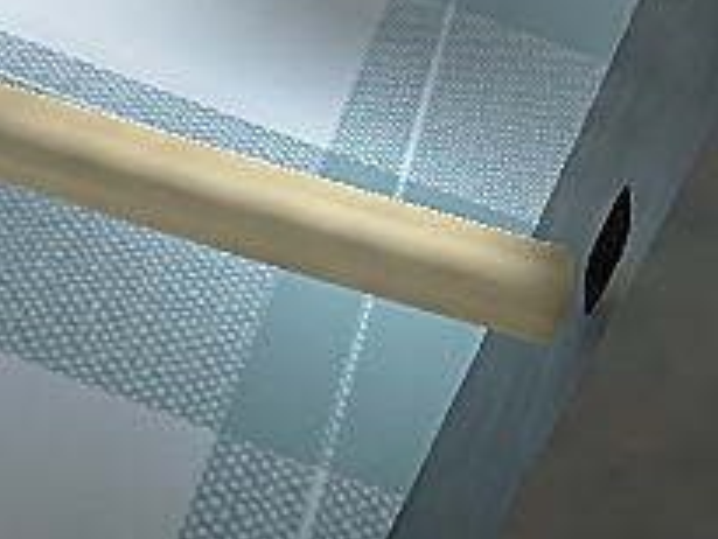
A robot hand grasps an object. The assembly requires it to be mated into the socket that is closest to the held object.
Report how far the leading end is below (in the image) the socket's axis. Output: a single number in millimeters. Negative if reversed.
+4.0
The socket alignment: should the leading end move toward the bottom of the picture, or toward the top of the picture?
up
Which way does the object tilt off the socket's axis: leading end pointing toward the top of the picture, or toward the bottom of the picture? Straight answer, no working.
up
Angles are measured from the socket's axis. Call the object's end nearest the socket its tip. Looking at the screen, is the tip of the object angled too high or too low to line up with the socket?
Too high
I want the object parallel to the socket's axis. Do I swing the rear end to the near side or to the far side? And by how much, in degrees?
near side, 1°
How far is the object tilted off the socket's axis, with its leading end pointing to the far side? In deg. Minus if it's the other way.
-1
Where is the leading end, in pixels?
(562,297)
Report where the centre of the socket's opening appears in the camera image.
(606,250)
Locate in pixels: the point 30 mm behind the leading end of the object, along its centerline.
(130,171)
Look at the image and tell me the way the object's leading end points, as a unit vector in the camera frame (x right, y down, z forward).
[0.96, 0.28, 0.01]
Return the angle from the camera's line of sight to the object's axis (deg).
80°
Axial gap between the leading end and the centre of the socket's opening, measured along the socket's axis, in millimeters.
1.8 mm
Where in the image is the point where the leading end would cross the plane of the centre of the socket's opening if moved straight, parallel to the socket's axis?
(587,306)
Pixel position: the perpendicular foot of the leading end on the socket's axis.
(581,241)
